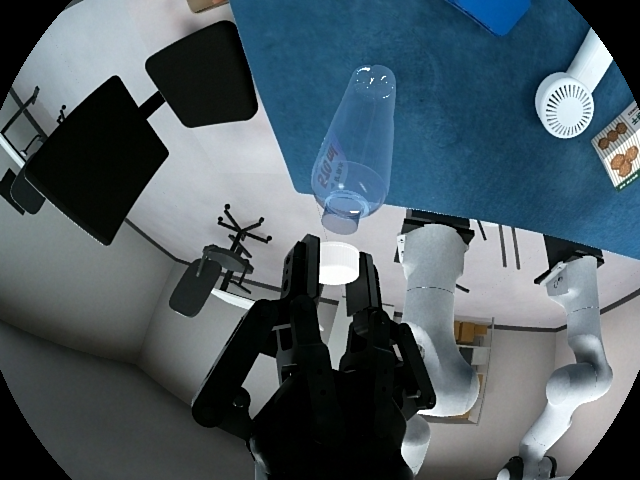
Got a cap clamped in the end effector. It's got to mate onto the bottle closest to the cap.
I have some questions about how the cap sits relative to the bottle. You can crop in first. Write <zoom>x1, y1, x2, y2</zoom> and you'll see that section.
<zoom>270, 170, 400, 300</zoom>
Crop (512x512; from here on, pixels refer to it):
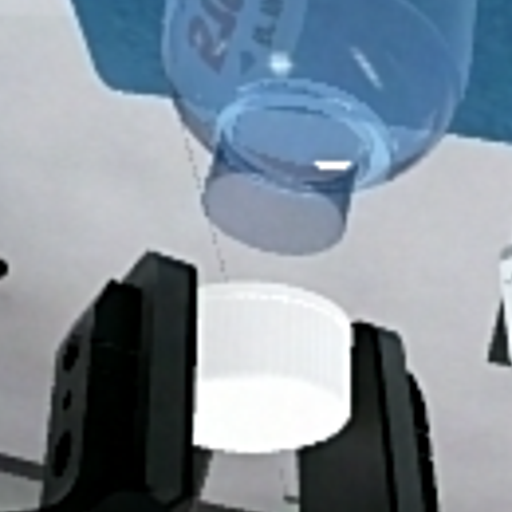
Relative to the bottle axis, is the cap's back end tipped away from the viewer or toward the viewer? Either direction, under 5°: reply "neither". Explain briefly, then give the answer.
If it were straight, the cap would be seen about 66° from end-on
It's seen about 63° from end-on
Its back end leans 66 - 63 = 3° toward the viewer, so its leading end points away from the viewer
So: neither
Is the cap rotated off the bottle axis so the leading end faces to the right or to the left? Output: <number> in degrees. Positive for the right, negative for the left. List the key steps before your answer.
Leading end at (249, 331)
10 mm back along its center line: (248, 389)
If it were straight, that would be at (233, 388)
The difference has a component of 14.0 px to the right
At about 6.54 px/mm, that's 14.0 / 6.54 = 2.1 mm
Its back end leans asin(2.1 / 10) = 12° that way, so its leading end points to the left
So: -12
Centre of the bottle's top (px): (300, 153)
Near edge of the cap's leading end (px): (261, 281)
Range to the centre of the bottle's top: 16.5 cm
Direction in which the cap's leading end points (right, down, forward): [0.05, -0.87, 0.50]
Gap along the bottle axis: 35.4 mm
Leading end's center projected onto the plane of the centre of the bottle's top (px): (297, 153)
